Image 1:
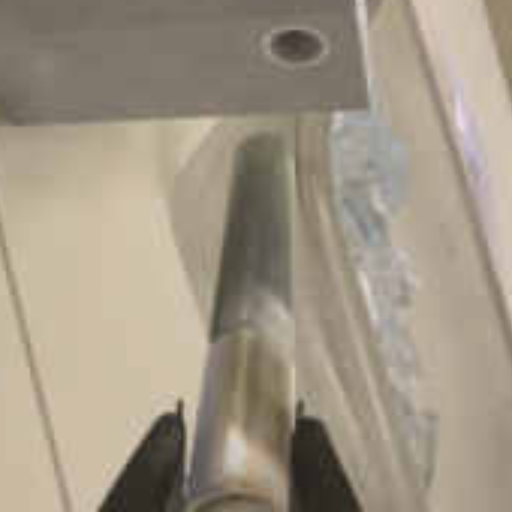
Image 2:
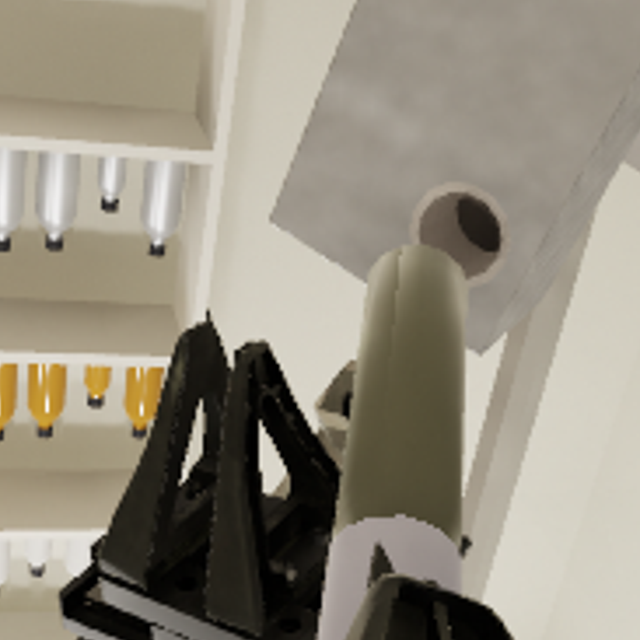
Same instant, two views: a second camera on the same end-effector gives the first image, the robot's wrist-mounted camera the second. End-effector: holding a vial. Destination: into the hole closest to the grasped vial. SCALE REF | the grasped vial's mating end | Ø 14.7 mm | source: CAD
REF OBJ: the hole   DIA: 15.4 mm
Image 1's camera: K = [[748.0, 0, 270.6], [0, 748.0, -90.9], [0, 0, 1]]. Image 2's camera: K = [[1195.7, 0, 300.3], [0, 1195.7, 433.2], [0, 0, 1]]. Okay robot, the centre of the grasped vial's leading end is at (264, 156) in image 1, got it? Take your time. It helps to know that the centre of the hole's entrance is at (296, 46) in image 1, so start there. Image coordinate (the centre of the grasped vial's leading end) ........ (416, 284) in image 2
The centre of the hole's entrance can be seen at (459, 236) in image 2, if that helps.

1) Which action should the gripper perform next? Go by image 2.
Tilt the vial's tail end 21° to the left and 15° toward the top of the picture, pivoting on its leading end. Move the vial 7.4 mm to the left and 2.8 mm toward the bottom of the picture. Then slide it straight in.
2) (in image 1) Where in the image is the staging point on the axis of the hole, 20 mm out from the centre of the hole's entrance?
(293, 111)
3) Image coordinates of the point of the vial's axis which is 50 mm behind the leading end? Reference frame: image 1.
(251, 334)
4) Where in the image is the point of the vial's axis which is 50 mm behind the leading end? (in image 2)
(397, 525)
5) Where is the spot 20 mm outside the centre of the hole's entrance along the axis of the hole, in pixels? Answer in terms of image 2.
(412, 267)
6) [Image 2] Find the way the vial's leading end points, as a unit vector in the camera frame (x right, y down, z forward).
[0.12, -0.64, 0.76]
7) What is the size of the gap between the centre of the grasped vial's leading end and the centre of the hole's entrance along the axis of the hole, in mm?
35.5 mm
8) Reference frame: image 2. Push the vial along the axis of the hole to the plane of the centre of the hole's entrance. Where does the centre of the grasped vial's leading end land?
(501, 225)
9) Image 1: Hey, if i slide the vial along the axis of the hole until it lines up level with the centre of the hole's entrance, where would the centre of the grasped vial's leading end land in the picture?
(272, 35)
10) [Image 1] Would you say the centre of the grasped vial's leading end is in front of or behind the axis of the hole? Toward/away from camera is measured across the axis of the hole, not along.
in front
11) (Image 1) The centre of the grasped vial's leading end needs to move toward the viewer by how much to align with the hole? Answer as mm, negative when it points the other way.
-4.5
